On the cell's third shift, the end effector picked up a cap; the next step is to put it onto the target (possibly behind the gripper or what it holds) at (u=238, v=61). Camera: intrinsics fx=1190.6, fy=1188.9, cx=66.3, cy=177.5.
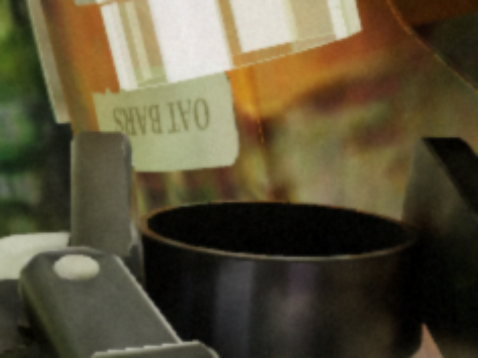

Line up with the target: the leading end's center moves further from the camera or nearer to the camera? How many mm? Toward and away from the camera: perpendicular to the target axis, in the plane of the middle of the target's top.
Unclear from this view: probably between 1.0 mm further and 24.0 mm further. A closer look or another angle would help.
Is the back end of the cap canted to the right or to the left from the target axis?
Left
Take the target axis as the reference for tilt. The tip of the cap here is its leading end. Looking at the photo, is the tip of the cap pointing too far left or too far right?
It's pointing too far right.
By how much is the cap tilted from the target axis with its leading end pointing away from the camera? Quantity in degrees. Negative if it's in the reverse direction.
-2
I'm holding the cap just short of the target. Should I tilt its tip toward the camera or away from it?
Away from the camera.
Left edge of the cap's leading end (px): (133, 221)
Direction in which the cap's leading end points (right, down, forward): [0.00, -0.98, -0.18]
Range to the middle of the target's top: 16.5 cm
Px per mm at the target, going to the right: 7.4
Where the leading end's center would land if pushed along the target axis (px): (239, 63)
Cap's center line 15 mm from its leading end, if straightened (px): (299, 330)
